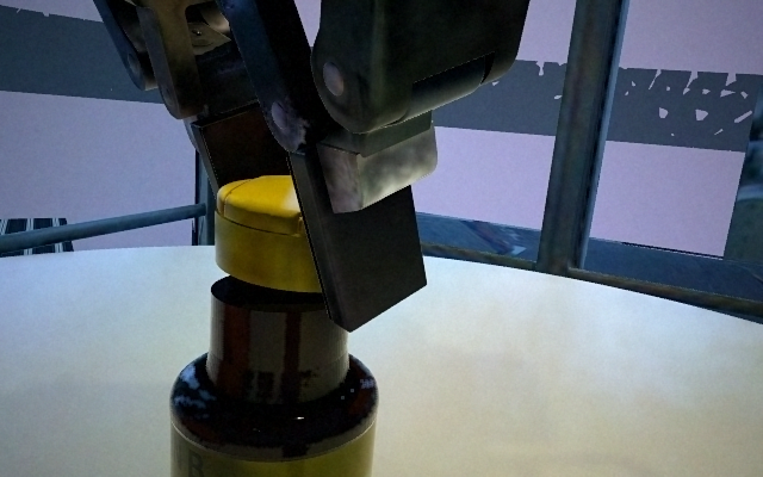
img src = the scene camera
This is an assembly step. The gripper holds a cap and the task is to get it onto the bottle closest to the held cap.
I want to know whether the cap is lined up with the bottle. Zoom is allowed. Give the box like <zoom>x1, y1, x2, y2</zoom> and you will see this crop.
<zoom>100, 140, 430, 470</zoom>
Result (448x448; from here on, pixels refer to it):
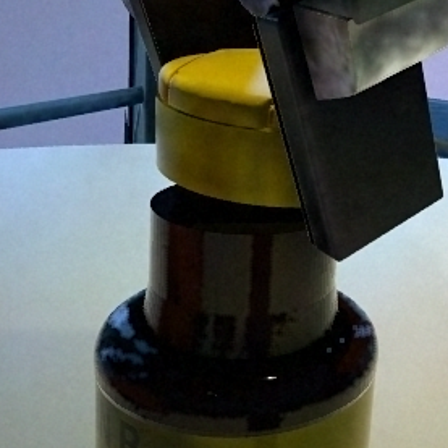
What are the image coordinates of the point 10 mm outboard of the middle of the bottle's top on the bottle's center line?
x=250, y=146
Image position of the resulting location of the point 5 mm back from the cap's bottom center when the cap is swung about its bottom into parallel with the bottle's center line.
x=278, y=136
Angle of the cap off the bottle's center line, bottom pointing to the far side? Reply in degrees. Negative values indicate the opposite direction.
3
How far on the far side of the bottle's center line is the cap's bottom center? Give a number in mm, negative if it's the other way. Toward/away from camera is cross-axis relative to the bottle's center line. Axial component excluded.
-1.1
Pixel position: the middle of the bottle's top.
x=247, y=202
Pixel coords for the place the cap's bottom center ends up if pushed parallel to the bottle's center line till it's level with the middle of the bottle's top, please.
x=274, y=205
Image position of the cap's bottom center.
x=276, y=164
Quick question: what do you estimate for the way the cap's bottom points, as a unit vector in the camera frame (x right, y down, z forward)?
[-0.12, 0.96, 0.26]
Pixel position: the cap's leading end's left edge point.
x=157, y=156
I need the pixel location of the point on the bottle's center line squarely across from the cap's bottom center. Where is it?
x=249, y=162
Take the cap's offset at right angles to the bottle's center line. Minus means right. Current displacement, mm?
-4.6 mm
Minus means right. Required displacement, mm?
4.6 mm
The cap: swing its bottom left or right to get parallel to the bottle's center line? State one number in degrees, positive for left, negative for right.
-2
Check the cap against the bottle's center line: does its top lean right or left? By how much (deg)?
right, 2 degrees
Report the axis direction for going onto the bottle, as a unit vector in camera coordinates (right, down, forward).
[-0.08, 0.97, 0.21]
